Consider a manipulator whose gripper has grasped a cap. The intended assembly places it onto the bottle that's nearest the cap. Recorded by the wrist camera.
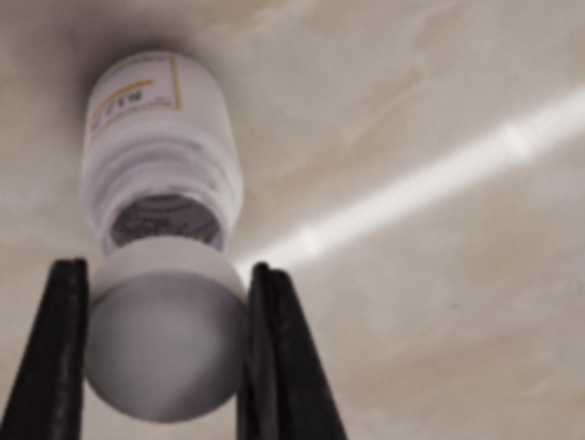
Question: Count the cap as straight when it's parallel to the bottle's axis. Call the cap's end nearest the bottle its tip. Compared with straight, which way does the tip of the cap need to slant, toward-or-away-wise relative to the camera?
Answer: Toward the camera
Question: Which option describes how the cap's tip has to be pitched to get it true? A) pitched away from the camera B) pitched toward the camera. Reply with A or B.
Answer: B
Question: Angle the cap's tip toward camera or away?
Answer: toward
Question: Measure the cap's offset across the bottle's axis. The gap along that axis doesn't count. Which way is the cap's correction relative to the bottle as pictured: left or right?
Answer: Right
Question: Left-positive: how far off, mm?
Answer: 0.9 mm
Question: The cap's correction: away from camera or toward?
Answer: Toward the camera.
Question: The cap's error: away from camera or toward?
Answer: Away from the camera.
